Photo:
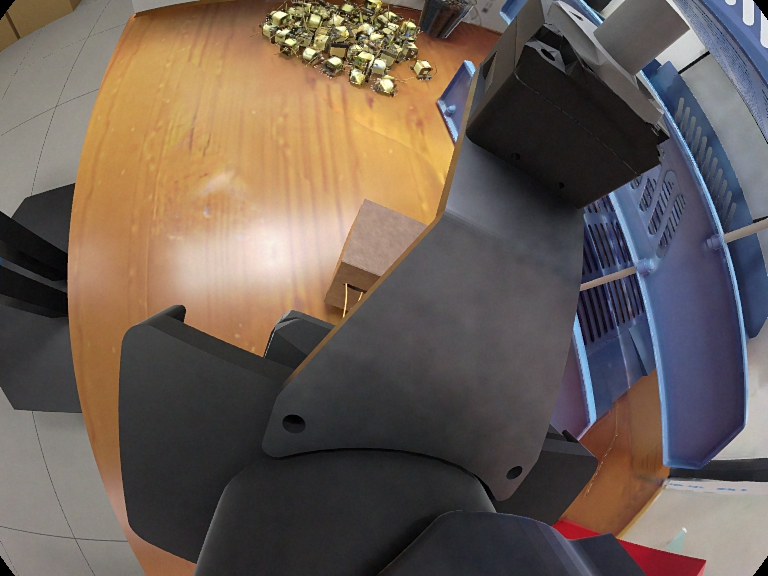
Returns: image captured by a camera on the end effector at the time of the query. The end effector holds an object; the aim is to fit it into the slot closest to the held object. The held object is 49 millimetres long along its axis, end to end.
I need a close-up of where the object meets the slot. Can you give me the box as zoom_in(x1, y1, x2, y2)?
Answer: zoom_in(310, 250, 410, 350)
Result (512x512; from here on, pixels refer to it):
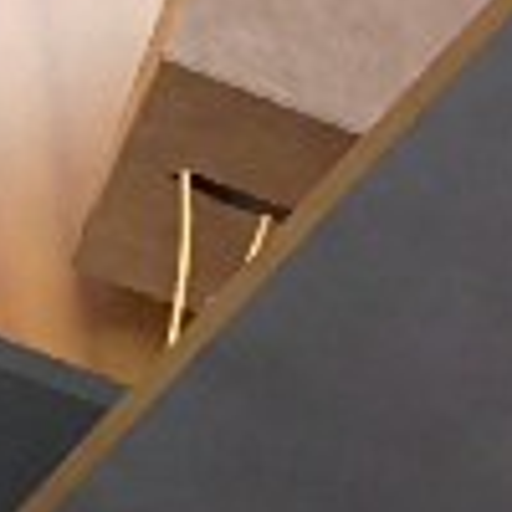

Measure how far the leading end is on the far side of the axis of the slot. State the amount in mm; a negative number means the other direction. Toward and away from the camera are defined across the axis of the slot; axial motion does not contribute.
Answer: -0.4

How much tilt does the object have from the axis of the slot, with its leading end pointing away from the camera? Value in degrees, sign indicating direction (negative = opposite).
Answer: 6

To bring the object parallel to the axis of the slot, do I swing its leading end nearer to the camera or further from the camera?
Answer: Nearer
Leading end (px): [275, 221]
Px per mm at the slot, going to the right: 9.6
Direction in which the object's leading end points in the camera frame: [0.17, -0.78, 0.60]
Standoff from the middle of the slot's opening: 1.1 mm
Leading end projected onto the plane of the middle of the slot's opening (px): [278, 212]
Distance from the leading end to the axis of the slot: 0.4 mm
